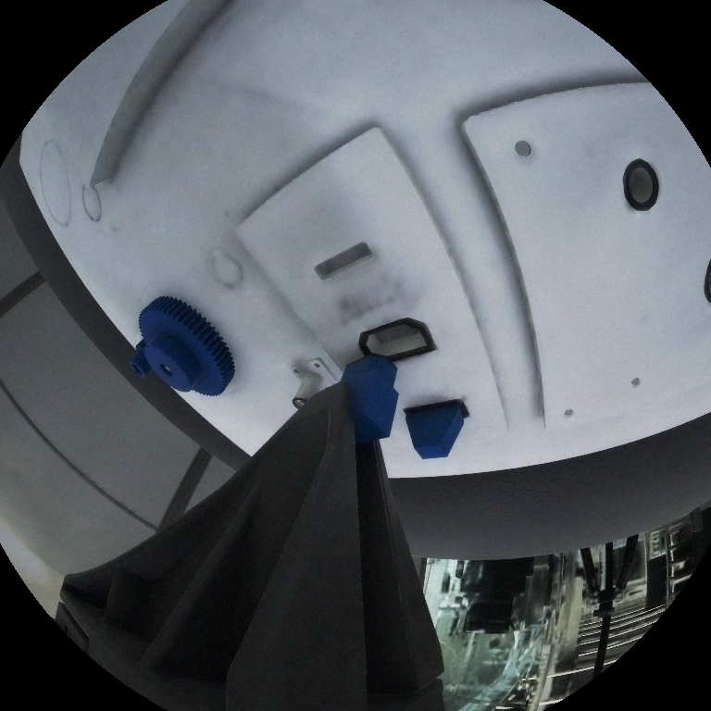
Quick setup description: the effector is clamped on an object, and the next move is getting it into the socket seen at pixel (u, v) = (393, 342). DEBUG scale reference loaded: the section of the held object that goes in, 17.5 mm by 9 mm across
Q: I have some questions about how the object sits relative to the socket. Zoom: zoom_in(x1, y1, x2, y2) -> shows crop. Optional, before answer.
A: zoom_in(260, 250, 450, 440)
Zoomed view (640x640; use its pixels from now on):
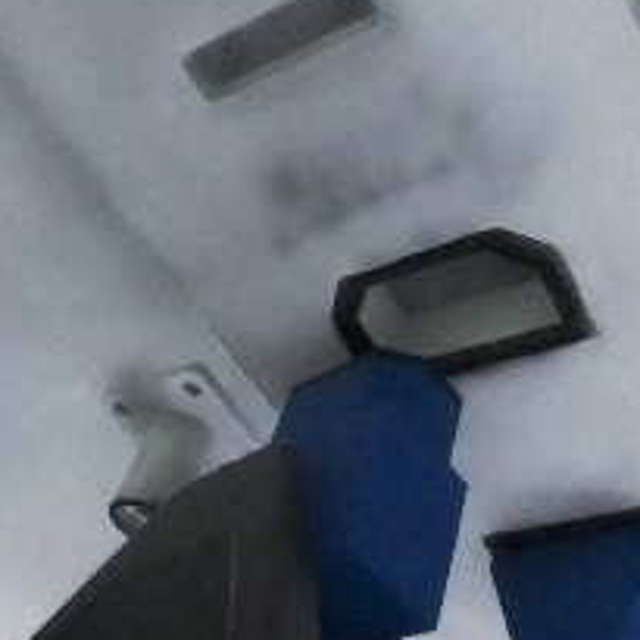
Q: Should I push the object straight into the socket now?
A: No. Twist the object 8° clockwise, as seen from its tail end. Shift the object 5 mm right and 12 mm to the near side. Then push it straight in.
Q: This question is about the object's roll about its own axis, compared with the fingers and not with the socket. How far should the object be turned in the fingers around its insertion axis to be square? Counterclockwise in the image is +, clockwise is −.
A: -10°
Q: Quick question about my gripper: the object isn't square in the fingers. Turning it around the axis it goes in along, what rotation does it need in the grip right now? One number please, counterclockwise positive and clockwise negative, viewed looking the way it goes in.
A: -10°
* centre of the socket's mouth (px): (450, 311)
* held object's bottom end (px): (364, 397)
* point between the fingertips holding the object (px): (280, 526)
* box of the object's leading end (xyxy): [290, 349, 458, 450]
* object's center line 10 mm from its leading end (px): (338, 475)
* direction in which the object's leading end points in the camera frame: [0.26, -0.67, 0.70]
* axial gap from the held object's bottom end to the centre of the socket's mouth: 2 mm
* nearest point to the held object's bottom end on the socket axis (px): (445, 328)
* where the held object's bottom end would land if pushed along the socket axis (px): (370, 380)
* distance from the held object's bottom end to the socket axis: 13 mm
